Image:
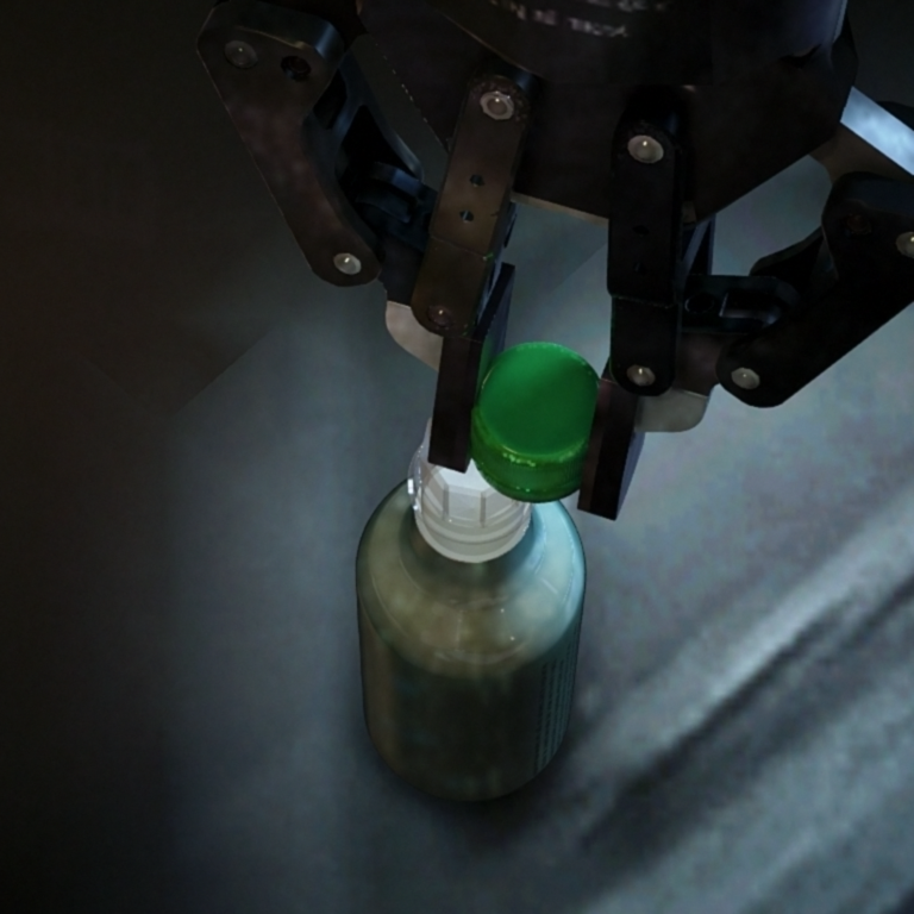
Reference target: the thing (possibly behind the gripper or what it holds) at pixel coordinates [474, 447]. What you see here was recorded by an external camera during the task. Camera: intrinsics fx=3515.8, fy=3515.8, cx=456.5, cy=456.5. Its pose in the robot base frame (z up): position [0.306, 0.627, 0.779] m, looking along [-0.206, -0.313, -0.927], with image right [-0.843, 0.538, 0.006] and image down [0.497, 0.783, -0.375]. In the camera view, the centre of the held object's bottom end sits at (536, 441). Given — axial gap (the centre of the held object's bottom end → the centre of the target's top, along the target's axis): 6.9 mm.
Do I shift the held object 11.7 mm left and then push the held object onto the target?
Yes. It's already straight, so go ahead.
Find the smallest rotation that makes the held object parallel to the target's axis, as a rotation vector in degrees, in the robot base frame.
[0, 0, 0]
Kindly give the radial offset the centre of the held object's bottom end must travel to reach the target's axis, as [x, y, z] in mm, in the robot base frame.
[8.9, -7.6, 0.0]
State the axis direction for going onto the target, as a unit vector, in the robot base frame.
[0.00, 0.00, -1.00]
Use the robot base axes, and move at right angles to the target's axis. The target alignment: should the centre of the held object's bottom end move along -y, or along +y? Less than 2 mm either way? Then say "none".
-y
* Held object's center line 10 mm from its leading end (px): (537, 421)
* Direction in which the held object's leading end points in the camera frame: [0.00, 0.37, 0.93]
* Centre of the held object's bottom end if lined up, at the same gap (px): (474, 433)
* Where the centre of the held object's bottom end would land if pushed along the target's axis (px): (535, 455)
